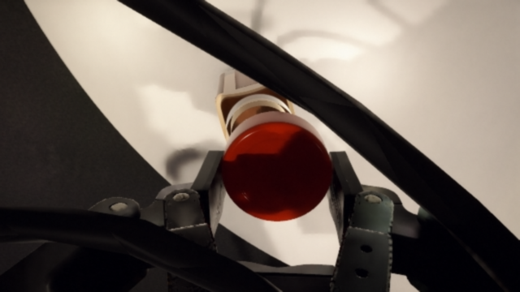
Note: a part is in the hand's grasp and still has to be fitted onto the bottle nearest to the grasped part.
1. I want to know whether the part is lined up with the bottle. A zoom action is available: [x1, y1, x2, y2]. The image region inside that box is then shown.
[190, 60, 400, 270]
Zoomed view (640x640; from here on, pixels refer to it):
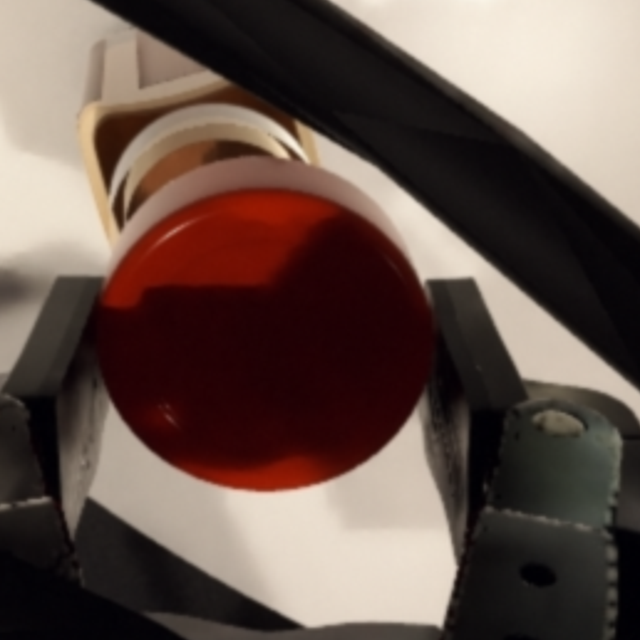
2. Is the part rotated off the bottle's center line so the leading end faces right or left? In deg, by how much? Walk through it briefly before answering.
Leading end at (260, 305)
10 mm back along its center line: (262, 336)
If it were straight, that would be at (268, 335)
The difference has a component of 5.9 px left
At about 7.49 px/mm, that's 5.9 / 7.49 = 0.8 mm
Its tail end leans asin(0.8 / 10) = 5° that way, so its leading end points right
So: 5° right
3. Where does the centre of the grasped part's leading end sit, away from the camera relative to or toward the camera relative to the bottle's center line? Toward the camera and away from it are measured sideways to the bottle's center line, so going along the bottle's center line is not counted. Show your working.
Leading end at (260, 305), bottle at (220, 232)
Gap along the axis ≈ 35.9 mm
Pushed straight on, it lands at (238, 222)
Its miss has a component of 5.4 px toward the camera
Scale that way ≈ 5.46 px/mm
Offset = 5.4 / 5.46 = 1.0 mm
So: Toward
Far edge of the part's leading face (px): (290, 438)
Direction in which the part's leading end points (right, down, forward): [0.01, -0.37, 0.93]
